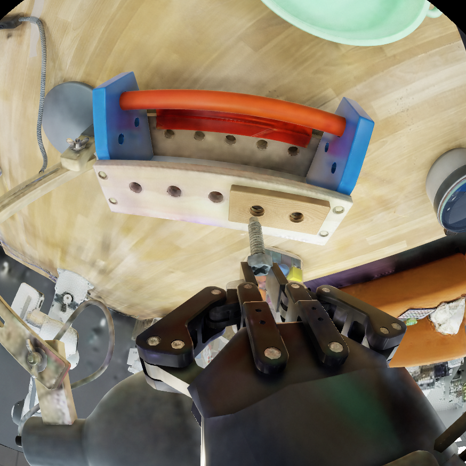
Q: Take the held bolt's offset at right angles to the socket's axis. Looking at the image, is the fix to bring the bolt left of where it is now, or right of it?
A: The fix is to bring it right.
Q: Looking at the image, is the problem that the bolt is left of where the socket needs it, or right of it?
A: It's left of it.
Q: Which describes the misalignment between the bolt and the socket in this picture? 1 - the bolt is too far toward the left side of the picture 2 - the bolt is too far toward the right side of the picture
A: 1
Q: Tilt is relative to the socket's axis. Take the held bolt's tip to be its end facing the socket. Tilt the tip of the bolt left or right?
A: Right
